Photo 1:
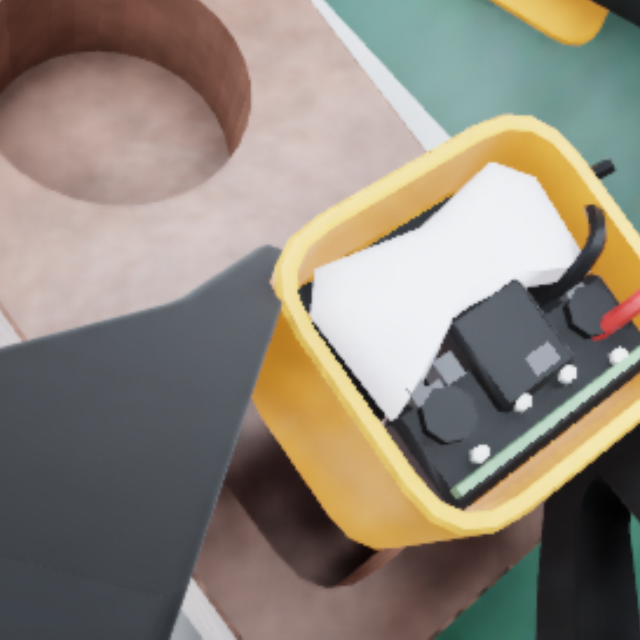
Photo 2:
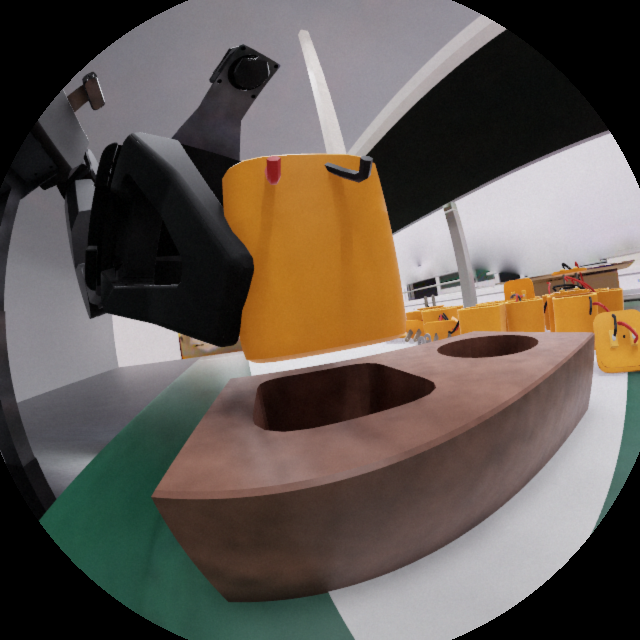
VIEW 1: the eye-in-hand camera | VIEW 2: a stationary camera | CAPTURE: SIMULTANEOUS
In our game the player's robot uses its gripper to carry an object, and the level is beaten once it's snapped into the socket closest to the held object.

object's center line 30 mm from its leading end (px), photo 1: [485, 320]

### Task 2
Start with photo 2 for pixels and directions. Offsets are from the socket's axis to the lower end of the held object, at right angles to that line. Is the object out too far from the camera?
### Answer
No

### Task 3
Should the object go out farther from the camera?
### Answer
Yes

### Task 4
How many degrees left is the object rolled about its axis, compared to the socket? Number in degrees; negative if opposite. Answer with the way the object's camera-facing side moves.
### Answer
+2

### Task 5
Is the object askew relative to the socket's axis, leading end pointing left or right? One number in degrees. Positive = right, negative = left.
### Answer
+1
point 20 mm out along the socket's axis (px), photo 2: [321, 297]
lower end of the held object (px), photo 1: [400, 390]
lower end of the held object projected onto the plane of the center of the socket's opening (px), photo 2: [326, 390]
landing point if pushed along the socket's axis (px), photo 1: [378, 409]
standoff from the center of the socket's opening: 9.6 mm

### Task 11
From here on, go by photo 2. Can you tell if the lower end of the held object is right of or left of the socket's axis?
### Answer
left

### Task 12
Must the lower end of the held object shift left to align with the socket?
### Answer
no
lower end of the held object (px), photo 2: [320, 347]
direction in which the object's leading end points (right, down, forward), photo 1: [-0.31, 0.30, 0.91]
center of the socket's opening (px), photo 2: [333, 386]
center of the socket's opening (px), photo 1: [356, 405]
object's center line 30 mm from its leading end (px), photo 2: [299, 215]
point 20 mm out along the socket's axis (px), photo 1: [401, 361]

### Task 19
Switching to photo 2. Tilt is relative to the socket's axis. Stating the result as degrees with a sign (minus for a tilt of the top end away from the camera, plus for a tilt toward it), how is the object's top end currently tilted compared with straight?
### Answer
-2°
